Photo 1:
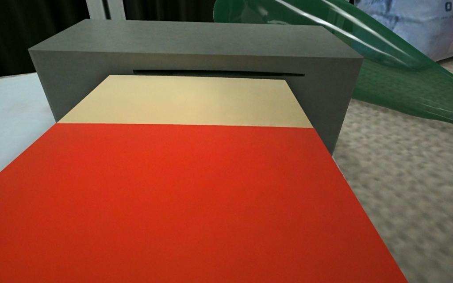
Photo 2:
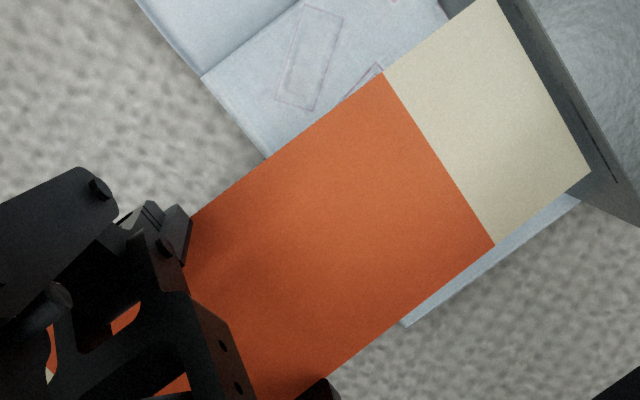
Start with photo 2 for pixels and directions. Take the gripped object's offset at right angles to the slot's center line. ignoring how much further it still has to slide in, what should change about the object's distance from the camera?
make it farther
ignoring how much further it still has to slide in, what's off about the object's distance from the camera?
it's too close
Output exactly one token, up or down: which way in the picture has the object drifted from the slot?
up
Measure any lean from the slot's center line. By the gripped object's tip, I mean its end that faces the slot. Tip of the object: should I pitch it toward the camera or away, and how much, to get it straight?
Toward, 4°
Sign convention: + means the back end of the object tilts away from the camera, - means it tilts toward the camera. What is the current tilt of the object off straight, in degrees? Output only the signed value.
-4
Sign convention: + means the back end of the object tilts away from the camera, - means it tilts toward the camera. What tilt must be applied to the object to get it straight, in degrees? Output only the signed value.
+4
